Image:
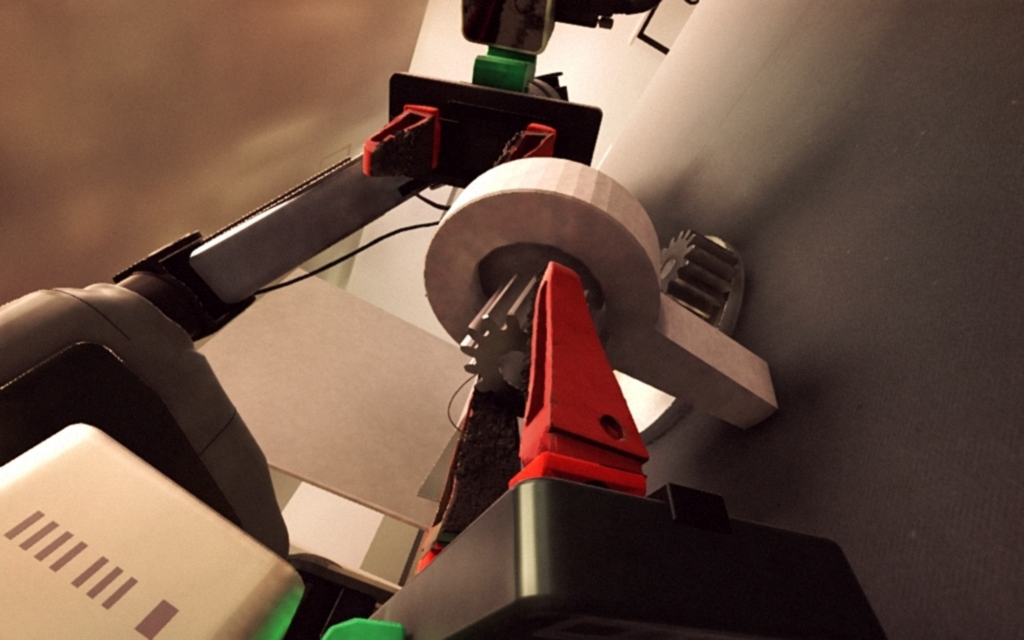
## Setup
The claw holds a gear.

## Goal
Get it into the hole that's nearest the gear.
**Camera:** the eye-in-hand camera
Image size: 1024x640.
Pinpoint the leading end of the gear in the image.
[549, 324]
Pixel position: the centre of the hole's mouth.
[534, 302]
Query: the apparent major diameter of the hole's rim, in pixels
138 px
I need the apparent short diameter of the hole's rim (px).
106 px
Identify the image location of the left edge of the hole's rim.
[468, 282]
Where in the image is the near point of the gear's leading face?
[565, 275]
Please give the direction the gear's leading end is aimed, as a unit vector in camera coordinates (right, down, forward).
[0.38, -0.56, 0.74]
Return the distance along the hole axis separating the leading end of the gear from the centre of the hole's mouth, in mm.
4 mm
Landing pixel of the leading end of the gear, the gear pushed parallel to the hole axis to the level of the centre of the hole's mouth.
[551, 317]
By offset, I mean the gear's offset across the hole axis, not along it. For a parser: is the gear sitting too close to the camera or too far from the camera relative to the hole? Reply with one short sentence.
It is too far from the camera.
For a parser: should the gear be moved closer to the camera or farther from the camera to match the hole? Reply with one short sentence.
It should be moved closer to the camera.
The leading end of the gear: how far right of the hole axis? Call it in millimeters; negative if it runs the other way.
7
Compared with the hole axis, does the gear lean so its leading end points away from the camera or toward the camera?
away
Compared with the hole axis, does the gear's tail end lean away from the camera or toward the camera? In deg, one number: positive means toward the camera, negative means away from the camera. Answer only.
2
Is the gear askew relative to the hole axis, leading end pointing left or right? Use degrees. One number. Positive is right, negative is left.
9
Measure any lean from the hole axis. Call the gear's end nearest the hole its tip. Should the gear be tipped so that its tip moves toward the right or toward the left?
Its tip should move toward the left.
